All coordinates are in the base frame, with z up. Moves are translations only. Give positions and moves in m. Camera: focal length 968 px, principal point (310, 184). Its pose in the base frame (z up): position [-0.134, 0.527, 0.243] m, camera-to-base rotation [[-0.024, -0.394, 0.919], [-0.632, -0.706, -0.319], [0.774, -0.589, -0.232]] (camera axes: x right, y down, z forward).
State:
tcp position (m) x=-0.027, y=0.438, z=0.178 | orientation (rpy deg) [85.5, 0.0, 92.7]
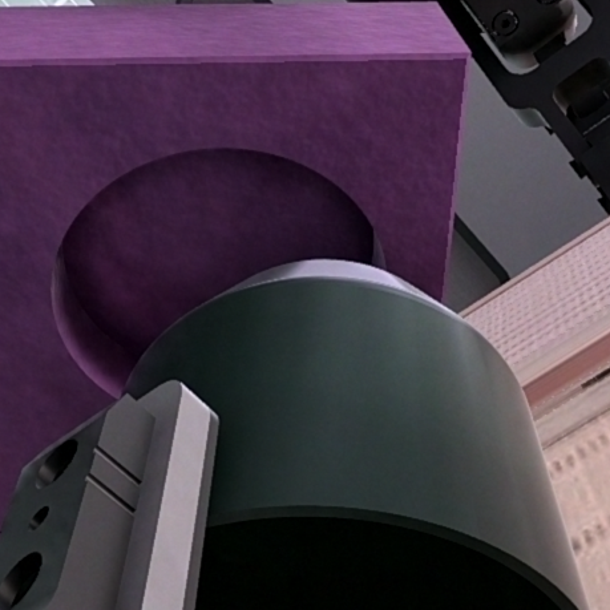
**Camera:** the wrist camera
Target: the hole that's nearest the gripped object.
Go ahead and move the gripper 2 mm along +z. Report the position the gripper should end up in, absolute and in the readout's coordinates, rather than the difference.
x=-0.027, y=0.438, z=0.180
